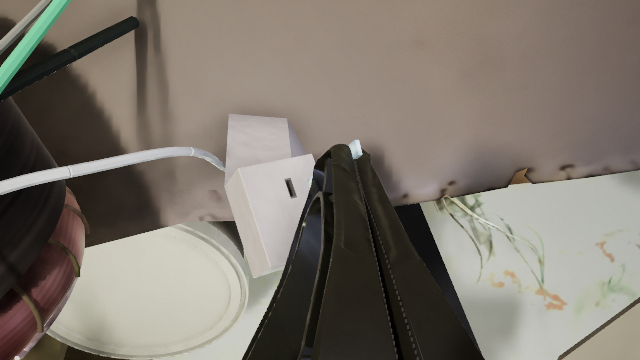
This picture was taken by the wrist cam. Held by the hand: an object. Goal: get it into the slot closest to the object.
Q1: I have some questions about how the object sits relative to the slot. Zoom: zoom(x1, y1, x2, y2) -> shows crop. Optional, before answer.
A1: zoom(260, 130, 360, 230)
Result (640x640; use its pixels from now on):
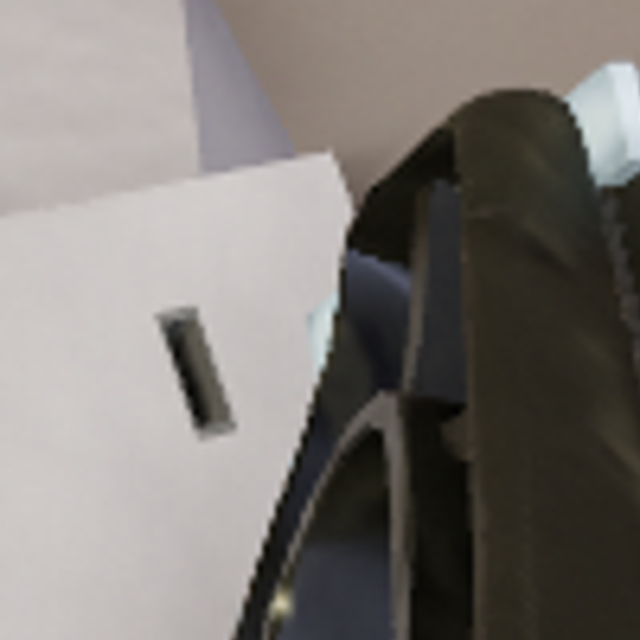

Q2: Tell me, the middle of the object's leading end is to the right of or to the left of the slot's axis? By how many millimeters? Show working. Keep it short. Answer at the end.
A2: Leading end at (323, 362), slot at (196, 372)
Gap along the axis ≈ 2.7 mm
Pushed straight in, it lands at (302, 380)
Its miss has a component of 107.0 px to the right
Scale that way ≈ 19.5 px/mm
Offset = 107.0 / 19.5 = 5.5 mm
Answer: 5.5 mm right

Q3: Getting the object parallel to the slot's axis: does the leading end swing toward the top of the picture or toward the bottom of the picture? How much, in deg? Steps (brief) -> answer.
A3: Leading end at (323, 362)
30 mm back along its center line: (615, 120)
If it were straight, that would be at (614, 116)
The difference has a component of 3.7 px toward the bottom of the picture
At about 22.64 px/mm, that's 3.7 / 22.64 = 0.2 mm
Its rear end leans asin(0.2 / 30) = 0° that way
Answer: 0°

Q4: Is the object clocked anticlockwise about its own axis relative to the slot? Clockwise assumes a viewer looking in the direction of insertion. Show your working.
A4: Across its leading end, its midline runs from (315, 316) to (331, 410)
Matched to the slot, that would run from (307, 317) to (339, 409)
So it's rolled about 11° clockwise
Answer: No
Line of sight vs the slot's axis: 29°
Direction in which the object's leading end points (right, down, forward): [-0.40, 0.33, 0.85]
